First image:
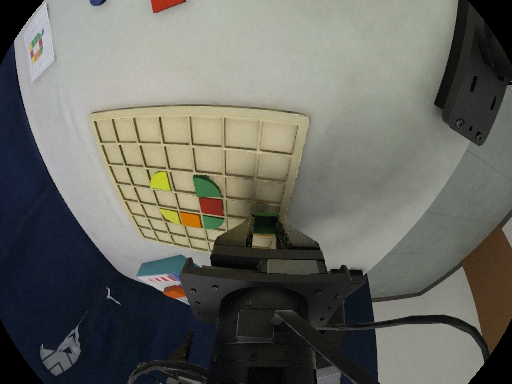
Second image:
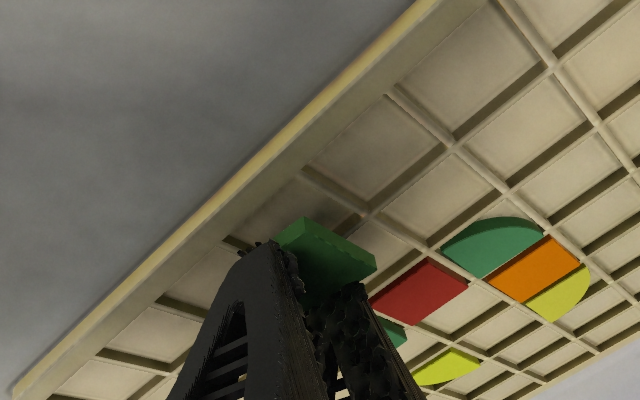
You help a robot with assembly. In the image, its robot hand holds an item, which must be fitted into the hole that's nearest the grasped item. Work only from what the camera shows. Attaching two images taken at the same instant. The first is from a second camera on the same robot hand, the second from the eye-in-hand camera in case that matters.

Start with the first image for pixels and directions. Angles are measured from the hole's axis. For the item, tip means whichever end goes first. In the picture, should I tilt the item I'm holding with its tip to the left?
No
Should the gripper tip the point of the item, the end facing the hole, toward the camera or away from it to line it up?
Toward the camera
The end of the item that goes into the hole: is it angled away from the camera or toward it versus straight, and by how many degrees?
Away from the camera, 7°
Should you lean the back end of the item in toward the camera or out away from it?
away
